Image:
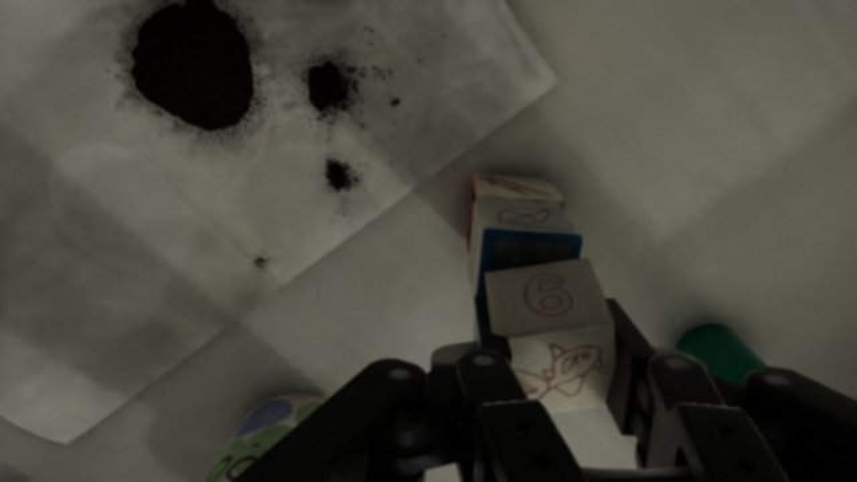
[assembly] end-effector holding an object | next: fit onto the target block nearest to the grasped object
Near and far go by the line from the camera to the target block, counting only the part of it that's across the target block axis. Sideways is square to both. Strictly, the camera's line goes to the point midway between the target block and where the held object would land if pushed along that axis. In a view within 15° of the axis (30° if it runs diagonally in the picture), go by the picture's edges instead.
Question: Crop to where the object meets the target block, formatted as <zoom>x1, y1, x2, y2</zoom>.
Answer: <zoom>460, 220, 680, 440</zoom>
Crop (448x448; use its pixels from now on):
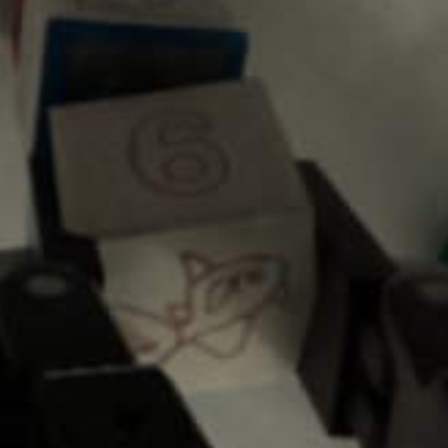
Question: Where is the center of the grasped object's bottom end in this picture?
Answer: x=161, y=170
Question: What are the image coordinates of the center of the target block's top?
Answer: x=136, y=115
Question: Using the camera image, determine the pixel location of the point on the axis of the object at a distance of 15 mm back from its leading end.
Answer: x=178, y=237
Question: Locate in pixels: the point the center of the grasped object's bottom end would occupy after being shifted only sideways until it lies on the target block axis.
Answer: x=140, y=127
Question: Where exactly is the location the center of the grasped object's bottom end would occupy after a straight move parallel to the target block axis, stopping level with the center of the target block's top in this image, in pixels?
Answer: x=156, y=157
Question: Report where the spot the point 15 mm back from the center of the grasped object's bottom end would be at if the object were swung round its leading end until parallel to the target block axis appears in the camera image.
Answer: x=181, y=223
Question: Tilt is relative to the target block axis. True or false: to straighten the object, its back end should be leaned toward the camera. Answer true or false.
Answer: true
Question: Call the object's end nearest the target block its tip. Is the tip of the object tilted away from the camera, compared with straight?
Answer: No
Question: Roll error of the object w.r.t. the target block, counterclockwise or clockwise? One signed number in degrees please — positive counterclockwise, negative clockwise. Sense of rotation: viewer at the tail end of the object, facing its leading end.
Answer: 15
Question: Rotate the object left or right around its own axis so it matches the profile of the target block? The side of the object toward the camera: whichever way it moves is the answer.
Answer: Right
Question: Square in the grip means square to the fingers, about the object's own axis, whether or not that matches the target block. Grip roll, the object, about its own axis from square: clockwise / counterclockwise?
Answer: Counterclockwise
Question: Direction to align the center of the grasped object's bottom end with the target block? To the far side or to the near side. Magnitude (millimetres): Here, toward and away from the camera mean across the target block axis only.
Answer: 8.0 mm to the near side
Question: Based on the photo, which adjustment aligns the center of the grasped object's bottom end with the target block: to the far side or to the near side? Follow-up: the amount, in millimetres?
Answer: 8.0 mm to the near side
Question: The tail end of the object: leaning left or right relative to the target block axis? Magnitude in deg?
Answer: 4° left
